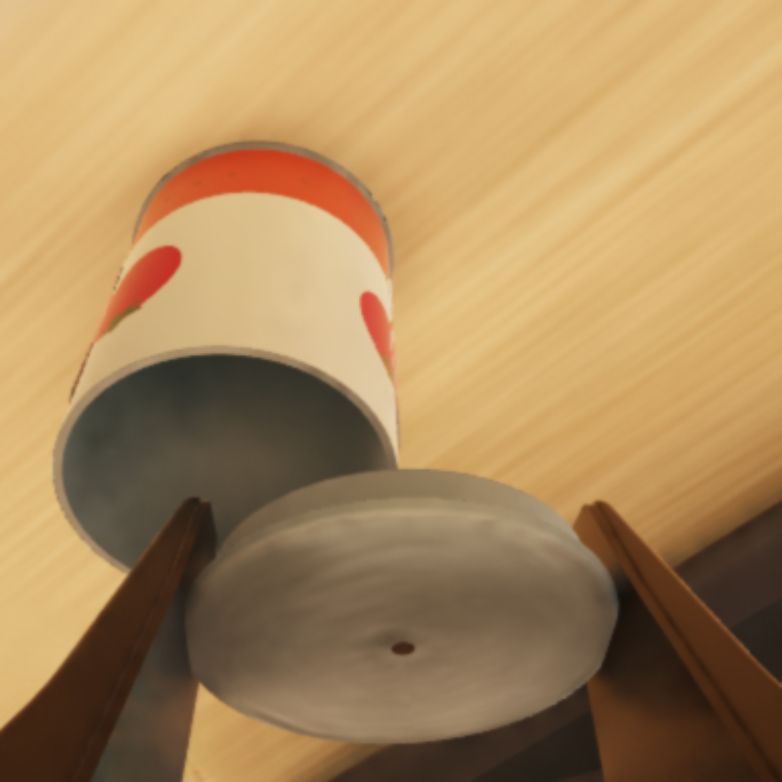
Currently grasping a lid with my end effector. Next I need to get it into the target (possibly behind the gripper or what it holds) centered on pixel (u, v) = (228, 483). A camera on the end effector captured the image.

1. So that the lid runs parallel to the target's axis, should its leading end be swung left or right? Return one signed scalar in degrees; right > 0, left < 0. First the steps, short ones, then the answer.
Leading end at (400, 583)
10 mm back along its center line: (403, 672)
If it were straight, that would be at (403, 664)
The difference has a component of 0.8 px right
At about 9.74 px/mm, that's 0.8 / 9.74 = 0.1 mm
Its tail end leans asin(0.1 / 10) = 1° that way, so its leading end points left
=> 1
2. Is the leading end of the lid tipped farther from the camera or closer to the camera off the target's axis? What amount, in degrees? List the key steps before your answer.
If it were straight, the lid would be seen about 50° from end-on
It's seen about 59° from end-on
Its tail end leans 59 - 50 = 9° farther from the camera, so its leading end points closer to the camera
=> 9 degrees closer
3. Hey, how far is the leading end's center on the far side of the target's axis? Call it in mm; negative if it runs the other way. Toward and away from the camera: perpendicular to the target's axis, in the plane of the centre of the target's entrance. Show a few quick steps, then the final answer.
Leading end at (400, 583), target at (228, 483)
Gap along the axis ≈ 20.5 mm
Pushed straight in, it lands at (394, 453)
Its miss has a component of 35.7 px closer to the camera
Scale that way ≈ 5.78 px/mm
Offset = 35.7 / 5.78 = 6.2 mm
=> -6.2
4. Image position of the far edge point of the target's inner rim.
(227, 595)
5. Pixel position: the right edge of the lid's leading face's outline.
(582, 587)
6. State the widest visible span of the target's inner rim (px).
328
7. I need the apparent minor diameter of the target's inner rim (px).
239
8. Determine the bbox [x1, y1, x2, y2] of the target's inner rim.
[61, 354, 388, 593]
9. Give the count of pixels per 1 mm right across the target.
7.8
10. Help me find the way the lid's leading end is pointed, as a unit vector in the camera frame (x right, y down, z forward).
[-0.05, -0.62, 0.79]
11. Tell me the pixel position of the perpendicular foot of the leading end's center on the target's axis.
(206, 617)
